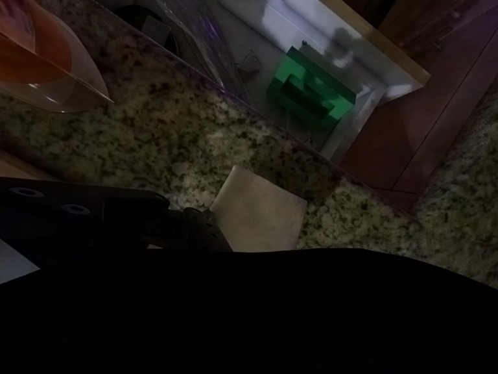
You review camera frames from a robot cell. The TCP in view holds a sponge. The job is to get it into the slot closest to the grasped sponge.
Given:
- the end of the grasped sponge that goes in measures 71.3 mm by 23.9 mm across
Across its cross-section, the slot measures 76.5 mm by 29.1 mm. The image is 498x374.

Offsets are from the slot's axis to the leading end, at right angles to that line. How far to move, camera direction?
4.1 mm away from the camera.
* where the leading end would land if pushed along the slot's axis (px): (307,95)
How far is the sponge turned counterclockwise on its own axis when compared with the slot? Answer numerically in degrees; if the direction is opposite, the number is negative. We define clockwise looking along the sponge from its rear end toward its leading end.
8
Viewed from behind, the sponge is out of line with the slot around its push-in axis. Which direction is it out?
Counterclockwise
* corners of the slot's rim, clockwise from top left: (290,72), (336,106), (321,121), (278,91)
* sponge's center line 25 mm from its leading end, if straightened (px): (257,210)
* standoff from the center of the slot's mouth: 164.4 mm
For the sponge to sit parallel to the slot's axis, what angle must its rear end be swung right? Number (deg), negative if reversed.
-1
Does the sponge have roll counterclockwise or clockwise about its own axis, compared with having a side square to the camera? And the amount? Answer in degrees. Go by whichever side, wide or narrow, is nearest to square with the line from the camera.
7 degrees clockwise
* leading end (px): (267,187)
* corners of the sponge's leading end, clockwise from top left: (235,162), (308,199), (296,209), (231,176)
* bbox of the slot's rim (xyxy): [278, 72, 336, 121]
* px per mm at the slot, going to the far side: 0.7
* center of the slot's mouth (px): (306,98)
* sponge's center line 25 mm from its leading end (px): (258,210)
